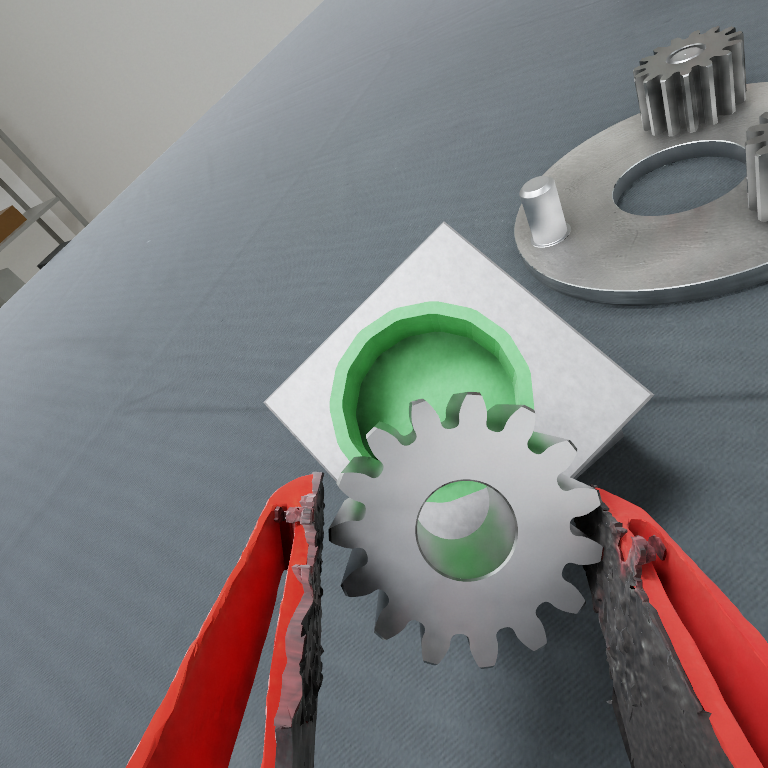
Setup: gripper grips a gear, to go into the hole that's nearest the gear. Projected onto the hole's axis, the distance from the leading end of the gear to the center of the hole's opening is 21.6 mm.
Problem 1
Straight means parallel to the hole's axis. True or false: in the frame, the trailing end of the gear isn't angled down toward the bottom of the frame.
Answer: False
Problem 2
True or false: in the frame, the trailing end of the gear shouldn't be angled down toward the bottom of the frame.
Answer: True
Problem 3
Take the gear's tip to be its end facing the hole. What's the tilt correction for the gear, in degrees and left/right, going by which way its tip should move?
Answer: 9° right
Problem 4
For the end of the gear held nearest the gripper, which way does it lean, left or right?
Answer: right
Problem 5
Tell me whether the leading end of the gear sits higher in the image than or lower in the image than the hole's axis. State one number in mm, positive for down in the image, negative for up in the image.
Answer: 25.0
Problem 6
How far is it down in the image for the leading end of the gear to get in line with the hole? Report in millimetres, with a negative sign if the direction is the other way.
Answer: -25.0
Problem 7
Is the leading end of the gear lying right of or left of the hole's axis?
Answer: Right
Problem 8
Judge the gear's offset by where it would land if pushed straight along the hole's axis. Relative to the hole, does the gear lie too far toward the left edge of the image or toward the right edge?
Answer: It lies too far toward the right edge.
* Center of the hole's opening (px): [428, 398]
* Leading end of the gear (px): [451, 500]
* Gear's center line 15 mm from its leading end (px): [459, 516]
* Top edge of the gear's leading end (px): [450, 393]
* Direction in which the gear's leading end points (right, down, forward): [0.03, 0.03, 1.00]
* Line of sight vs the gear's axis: 11 degrees
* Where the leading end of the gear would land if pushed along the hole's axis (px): [457, 501]
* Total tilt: 14 degrees
